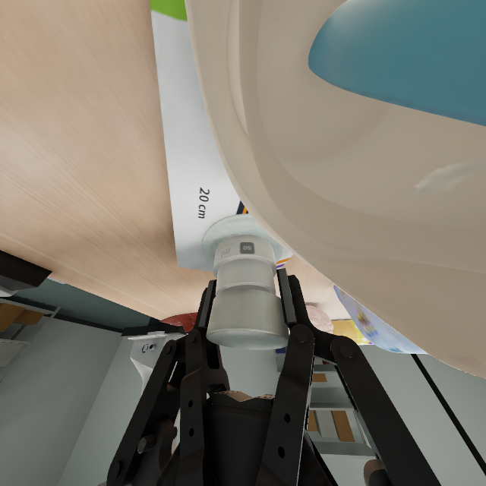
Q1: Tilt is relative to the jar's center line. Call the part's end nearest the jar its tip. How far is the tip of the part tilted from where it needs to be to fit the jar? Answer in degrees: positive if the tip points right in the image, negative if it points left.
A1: +4.5°

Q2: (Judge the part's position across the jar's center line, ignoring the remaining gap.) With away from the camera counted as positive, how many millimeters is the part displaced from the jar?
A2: 8.2 mm

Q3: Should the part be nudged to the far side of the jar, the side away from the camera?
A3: No

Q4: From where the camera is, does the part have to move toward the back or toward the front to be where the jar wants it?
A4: front

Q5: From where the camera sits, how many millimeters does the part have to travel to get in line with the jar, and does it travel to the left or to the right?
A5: 1.8 mm, to the left

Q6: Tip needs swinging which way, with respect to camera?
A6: Toward the camera.

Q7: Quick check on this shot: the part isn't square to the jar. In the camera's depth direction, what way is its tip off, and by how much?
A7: Away from the camera, 4.3°
